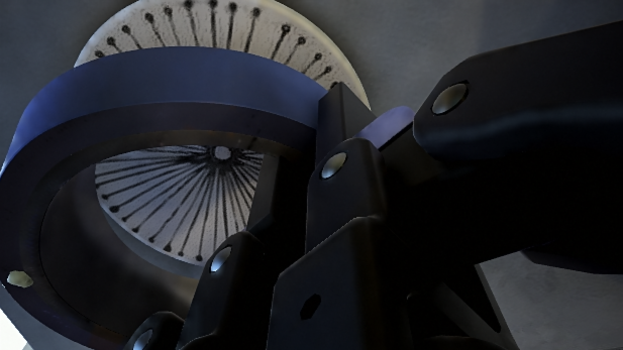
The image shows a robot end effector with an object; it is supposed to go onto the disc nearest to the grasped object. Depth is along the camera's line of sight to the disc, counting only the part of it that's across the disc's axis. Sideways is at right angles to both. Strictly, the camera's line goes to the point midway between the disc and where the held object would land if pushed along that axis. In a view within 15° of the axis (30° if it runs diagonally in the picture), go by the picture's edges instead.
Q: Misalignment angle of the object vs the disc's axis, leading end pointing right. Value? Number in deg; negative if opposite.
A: -13
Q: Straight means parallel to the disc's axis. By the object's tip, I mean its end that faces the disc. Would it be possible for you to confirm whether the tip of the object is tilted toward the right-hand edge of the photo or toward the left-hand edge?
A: It is tilted toward the left-hand edge.
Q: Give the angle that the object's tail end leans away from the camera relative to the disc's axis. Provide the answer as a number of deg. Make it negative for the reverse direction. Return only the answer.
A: 4
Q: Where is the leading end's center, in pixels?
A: (205, 200)
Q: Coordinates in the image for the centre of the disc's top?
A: (220, 153)
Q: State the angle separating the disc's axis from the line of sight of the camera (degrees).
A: 30°
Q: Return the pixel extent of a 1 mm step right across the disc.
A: 3.0
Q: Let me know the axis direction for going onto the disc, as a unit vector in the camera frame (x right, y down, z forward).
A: [0.03, -0.50, 0.87]
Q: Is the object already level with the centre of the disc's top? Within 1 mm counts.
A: no
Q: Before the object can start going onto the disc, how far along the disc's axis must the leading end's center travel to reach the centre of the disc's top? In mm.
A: 28.0 mm
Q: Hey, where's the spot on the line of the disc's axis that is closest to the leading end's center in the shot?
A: (199, 197)
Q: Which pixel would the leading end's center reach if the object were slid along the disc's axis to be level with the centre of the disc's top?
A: (225, 156)
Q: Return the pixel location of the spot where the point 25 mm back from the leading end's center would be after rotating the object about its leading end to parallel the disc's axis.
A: (179, 255)
